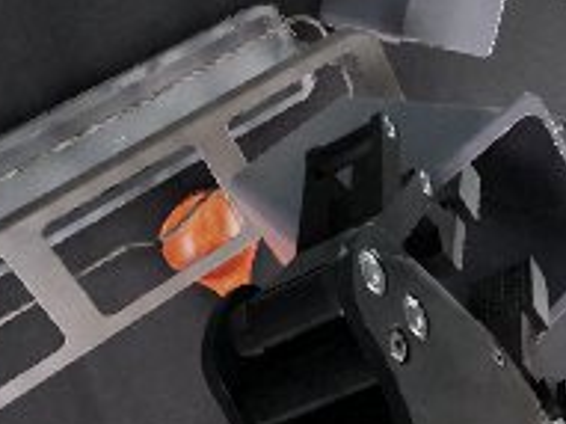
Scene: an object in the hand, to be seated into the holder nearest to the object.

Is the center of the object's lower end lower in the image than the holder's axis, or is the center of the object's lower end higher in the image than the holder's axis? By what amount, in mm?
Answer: Lower, 11.3 mm
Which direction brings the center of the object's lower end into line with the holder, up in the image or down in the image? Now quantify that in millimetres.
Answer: Up, 11.3 mm
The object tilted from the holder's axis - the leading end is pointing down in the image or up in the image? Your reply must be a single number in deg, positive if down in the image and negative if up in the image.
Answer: 7.9
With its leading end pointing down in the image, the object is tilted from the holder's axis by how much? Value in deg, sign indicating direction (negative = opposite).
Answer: 7.9
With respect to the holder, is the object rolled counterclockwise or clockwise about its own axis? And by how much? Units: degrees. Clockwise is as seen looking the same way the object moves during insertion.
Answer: Counterclockwise, 4.4 degrees
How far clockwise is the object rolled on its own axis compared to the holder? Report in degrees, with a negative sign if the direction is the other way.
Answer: -4.4
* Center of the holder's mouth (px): (313, 129)
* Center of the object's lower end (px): (319, 179)
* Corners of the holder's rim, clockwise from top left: (222, 121), (351, 47), (393, 135), (274, 211)
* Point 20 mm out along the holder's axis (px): (329, 139)
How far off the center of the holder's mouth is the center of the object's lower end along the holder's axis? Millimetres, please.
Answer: Can't tell exactly from this far: roughly 26 to 57 mm. A closer look would help.
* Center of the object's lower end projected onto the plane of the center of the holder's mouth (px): (293, 157)
